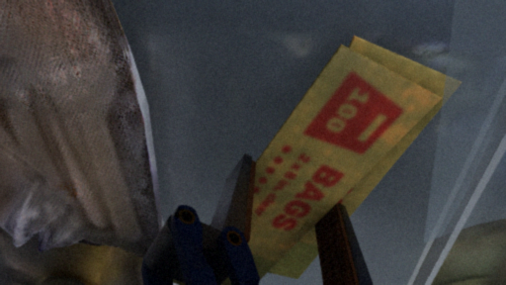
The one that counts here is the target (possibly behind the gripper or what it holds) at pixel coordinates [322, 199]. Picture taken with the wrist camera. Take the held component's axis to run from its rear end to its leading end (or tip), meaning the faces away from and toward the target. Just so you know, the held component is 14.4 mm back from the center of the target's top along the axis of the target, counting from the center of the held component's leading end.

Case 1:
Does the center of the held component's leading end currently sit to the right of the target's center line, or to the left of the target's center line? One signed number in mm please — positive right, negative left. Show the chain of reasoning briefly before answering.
Leading end at [275, 207], target at [322, 199]
Gap along the axis ≈ 14.4 mm
Pushed straight on, it lands at [277, 189]
Its miss has a component of 44.9 px left
Scale that way ≈ 1.64 px/mm
Offset = 44.9 / 1.64 = 27.4 mm
So: -27.4
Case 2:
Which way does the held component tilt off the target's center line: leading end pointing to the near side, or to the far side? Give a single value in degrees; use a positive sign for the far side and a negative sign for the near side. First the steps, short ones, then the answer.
Leading end at [275, 207]
10 mm back along its center line: [276, 220]
If it were straight, that would be at [274, 221]
The difference has a component of 1.3 px to the near side
At about 1.16 px/mm, that's 1.3 / 1.16 = 1.1 mm
Its rear end leans asin(1.1 / 10) = 6° that way, so its leading end points to the far side
So: 6
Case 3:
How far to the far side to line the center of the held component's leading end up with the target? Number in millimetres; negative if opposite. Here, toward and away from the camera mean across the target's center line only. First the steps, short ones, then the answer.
Leading end at [275, 207], target at [322, 199]
Gap along the axis ≈ 14.4 mm
Pushed straight on, it lands at [277, 189]
Its miss has a component of 8.9 px to the near side
Scale that way ≈ 1.12 px/mm
Offset = 8.9 / 1.12 = 7.9 mm
So: 7.9
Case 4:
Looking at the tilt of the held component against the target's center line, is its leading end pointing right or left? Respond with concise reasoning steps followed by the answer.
Leading end at [275, 207]
10 mm back along its center line: [276, 220]
If it were straight, that would be at [274, 221]
The difference has a component of 1.4 px right
At about 1.81 px/mm, that's 1.4 / 1.81 = 0.8 mm
Its rear end leans asin(0.8 / 10) = 5° that way, so its leading end points left
So: Left
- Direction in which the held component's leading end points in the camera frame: [0.05, -0.52, 0.85]
